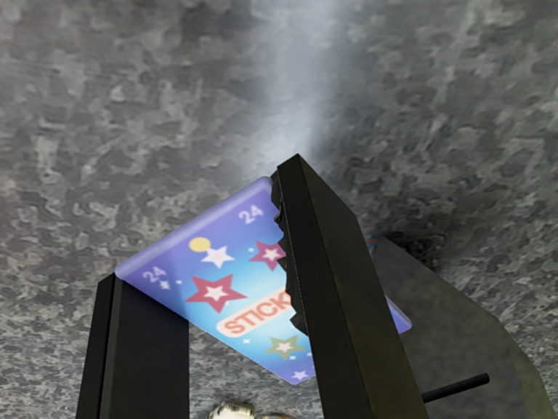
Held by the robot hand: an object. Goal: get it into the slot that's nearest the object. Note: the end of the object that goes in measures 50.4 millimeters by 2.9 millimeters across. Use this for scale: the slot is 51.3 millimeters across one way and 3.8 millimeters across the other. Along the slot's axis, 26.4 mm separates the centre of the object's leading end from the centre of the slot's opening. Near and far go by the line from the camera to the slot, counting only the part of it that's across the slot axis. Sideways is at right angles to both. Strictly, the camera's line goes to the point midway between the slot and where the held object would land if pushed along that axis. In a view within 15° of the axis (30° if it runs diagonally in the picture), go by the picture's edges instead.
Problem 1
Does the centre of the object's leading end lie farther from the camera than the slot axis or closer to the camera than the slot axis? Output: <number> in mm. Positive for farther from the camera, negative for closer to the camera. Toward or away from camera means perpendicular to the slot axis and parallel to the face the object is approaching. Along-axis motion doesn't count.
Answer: 15.2

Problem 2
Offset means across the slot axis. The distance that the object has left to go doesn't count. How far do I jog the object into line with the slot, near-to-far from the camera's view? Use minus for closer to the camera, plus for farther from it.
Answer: -15.2 mm

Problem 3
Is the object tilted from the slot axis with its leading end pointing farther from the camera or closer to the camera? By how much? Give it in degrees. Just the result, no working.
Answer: 1° closer

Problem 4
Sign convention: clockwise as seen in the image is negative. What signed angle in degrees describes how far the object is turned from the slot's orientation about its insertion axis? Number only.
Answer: 5

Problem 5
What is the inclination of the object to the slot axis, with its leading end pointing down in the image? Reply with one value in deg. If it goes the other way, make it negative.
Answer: 0

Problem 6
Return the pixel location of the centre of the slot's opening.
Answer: (420, 399)

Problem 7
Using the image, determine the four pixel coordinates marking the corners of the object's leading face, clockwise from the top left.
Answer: (295, 378), (409, 323), (411, 330), (296, 385)

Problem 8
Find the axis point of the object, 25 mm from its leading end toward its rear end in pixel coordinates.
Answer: (311, 325)

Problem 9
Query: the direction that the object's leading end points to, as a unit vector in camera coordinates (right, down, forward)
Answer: [0.58, 0.54, 0.61]

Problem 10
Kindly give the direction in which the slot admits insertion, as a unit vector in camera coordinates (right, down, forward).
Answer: [0.57, 0.55, 0.61]

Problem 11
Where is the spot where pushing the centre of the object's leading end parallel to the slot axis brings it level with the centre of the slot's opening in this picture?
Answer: (385, 382)

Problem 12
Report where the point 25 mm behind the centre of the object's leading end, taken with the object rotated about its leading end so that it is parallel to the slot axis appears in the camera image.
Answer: (312, 325)
